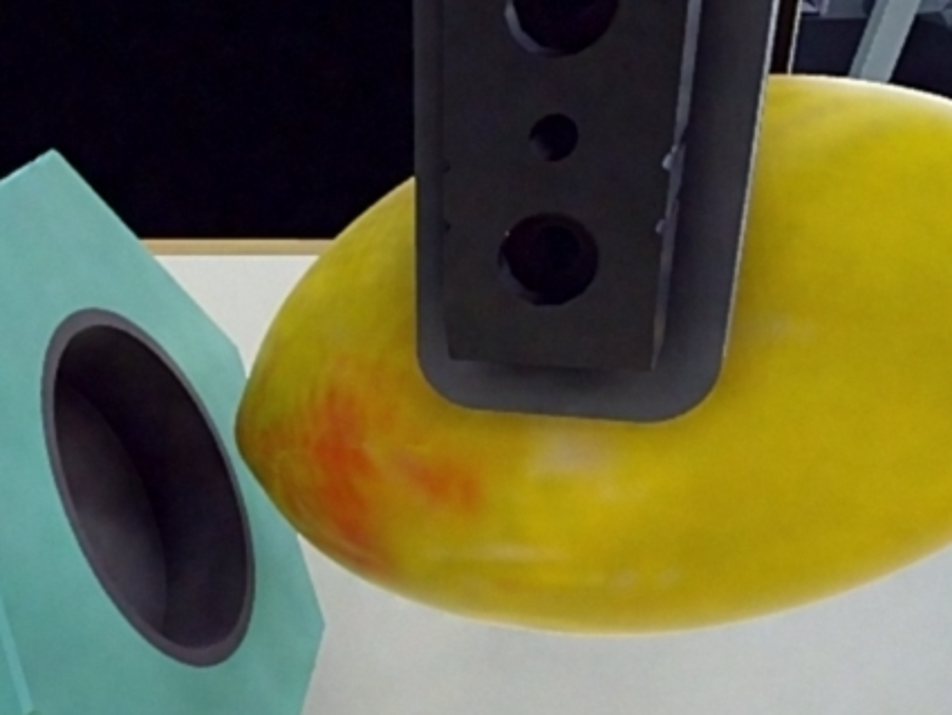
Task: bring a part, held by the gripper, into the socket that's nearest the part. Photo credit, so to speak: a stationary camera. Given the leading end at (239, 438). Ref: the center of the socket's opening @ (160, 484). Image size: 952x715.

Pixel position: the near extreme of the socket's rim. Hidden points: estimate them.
(78, 518)
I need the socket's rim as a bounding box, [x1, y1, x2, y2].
[54, 324, 247, 649]
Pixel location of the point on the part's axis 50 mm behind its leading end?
(728, 358)
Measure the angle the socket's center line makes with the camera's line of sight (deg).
63°
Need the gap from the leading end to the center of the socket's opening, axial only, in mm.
3 mm
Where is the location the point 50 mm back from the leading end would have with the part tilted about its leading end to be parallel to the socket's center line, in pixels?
(705, 247)
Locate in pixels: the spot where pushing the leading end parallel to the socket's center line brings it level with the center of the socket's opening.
(214, 448)
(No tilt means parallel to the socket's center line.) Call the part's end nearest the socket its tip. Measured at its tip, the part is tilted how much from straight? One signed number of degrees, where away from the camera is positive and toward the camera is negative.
+5°
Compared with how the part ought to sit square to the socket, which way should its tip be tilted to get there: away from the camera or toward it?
Toward it
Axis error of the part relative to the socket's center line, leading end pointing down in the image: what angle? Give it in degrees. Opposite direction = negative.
-12
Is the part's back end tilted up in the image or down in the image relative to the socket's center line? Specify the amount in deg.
Down, 12°
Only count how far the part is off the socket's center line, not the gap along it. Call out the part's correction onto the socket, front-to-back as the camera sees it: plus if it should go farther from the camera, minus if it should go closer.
-17 mm
